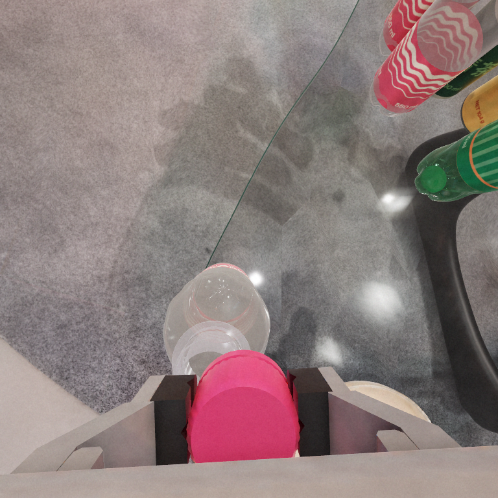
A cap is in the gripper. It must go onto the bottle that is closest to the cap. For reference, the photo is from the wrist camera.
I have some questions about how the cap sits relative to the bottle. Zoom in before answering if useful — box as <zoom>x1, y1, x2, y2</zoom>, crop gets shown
<zoom>120, 248, 370, 498</zoom>
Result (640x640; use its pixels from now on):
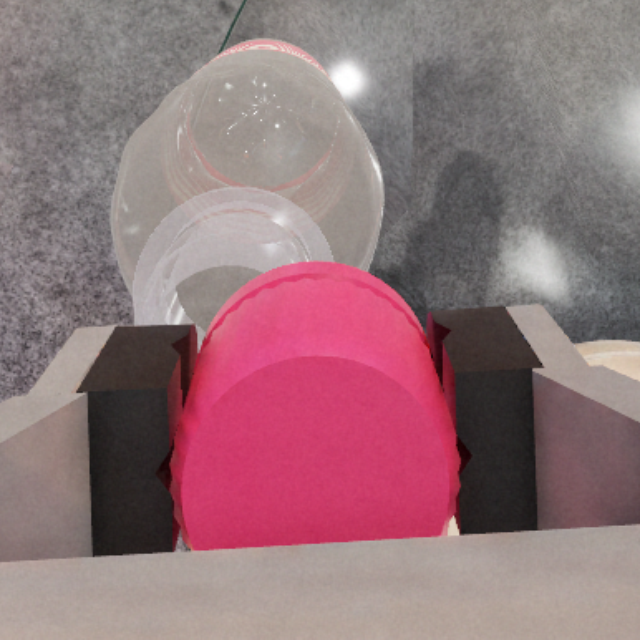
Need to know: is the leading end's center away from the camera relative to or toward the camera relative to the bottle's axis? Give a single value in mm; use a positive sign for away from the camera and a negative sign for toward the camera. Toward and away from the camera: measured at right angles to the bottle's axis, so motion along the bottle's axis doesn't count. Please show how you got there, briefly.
Leading end at [315, 380], bottle at [227, 344]
Gap along the axis ≈ 4.6 mm
Pushed straight on, it lands at [313, 361]
Its miss has a component of 17.0 px away from the camera
Scale that way ≈ 7.36 px/mm
Offset = 17.0 / 7.36 = 2.3 mm
Answer: 2.3
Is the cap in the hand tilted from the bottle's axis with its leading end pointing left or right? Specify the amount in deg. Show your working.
Leading end at [315, 380]
10 mm back along its center line: [315, 429]
If it were straight, that would be at [319, 429]
The difference has a component of 4.0 px left
At about 8.68 px/mm, that's 4.0 / 8.68 = 0.5 mm
Its tail end leans asin(0.5 / 10) = 3° that way, so its leading end points right
Answer: right, 3°
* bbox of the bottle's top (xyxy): [131, 250, 321, 439]
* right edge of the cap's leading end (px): [433, 381]
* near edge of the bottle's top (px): [230, 250]
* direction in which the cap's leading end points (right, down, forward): [-0.03, 0.00, 1.00]
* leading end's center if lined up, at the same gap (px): [224, 363]
